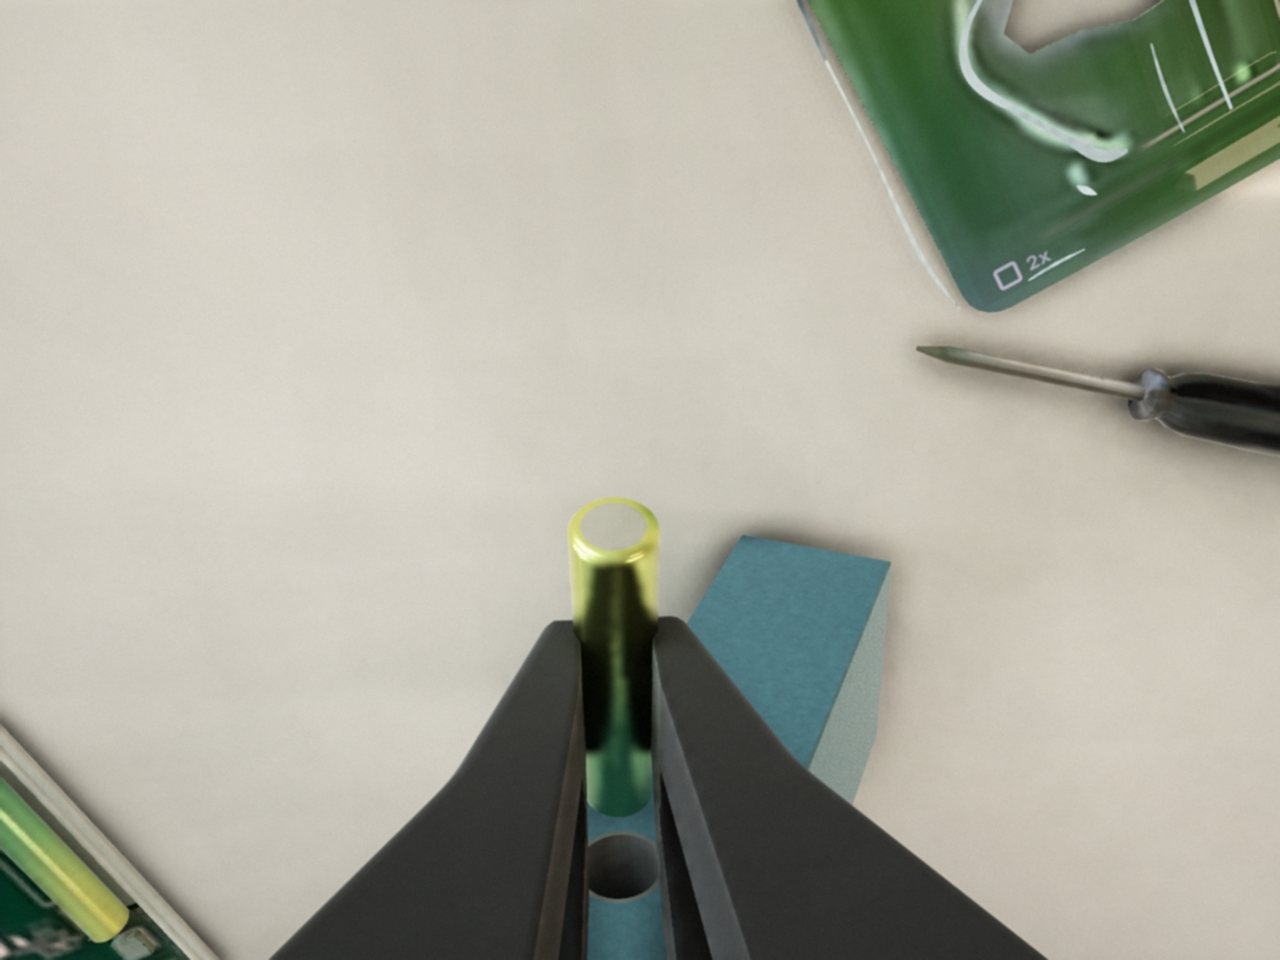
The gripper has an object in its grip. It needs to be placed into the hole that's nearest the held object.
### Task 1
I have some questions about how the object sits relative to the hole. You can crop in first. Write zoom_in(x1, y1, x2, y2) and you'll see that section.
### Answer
zoom_in(430, 470, 920, 960)
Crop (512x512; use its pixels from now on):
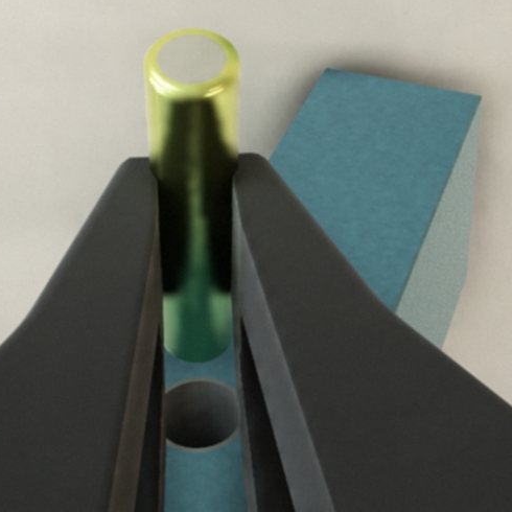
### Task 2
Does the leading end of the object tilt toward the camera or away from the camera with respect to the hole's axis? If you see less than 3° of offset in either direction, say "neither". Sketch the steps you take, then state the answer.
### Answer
If it were straight, the object would be seen about 46° from end-on
It's seen about 31° from end-on
Its tail end leans 46 - 31 = 15° toward the camera, so its leading end points away from the camera
So: away
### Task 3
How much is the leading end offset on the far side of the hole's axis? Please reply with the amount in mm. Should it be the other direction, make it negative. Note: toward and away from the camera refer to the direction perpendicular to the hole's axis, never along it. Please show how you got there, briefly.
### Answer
Leading end at x=197, y=335, hole at x=198, y=413
Gap along the axis ≈ 11.8 mm
Pushed straight in, it lands at x=202, y=416
Its miss has a component of 2.9 px toward the camera
Scale that way ≈ 7.14 px/mm
Offset = 2.9 / 7.14 = 0.4 mm
So: -0.4
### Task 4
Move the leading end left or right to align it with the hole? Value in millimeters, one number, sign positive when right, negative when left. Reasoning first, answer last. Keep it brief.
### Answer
Leading end at x=197, y=335, hole at x=198, y=413
Gap along the axis ≈ 11.8 mm
Pushed straight in, it lands at x=202, y=416
Its miss has a component of 3.8 px right
Scale that way ≈ 9.16 px/mm
Offset = 3.8 / 9.16 = 0.4 mm
So: -0.4
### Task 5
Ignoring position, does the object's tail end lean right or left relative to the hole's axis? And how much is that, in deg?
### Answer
right, 1°
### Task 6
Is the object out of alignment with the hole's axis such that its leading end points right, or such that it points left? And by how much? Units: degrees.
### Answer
left, 1°
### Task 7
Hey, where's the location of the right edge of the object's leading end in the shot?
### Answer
x=234, y=333
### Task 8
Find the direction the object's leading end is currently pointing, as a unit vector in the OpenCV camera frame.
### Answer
[0.00, 0.73, 0.69]
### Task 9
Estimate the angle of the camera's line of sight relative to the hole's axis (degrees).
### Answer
43°
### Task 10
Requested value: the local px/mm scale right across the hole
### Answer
9.2
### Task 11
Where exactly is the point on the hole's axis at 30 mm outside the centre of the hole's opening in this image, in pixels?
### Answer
x=185, y=193
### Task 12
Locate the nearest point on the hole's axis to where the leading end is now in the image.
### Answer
x=193, y=333
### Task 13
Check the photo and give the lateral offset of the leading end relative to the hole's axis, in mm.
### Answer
0.6 mm
